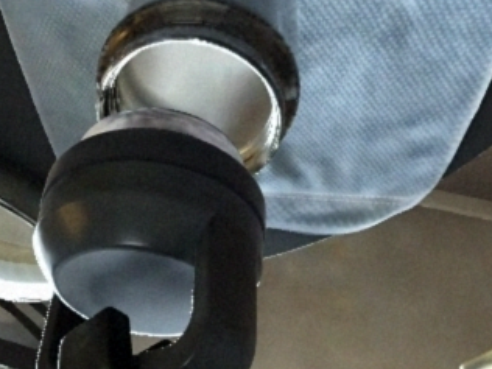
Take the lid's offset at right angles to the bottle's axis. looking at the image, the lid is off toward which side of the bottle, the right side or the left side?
the left side
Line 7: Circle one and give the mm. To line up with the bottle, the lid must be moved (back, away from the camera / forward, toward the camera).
Forward, toward the camera, 16 mm
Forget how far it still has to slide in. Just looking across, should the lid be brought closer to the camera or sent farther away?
closer
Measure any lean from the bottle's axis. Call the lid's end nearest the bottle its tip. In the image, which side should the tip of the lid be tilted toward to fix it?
Right
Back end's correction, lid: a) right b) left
b
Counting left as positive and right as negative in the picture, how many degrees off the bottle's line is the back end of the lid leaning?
-5°
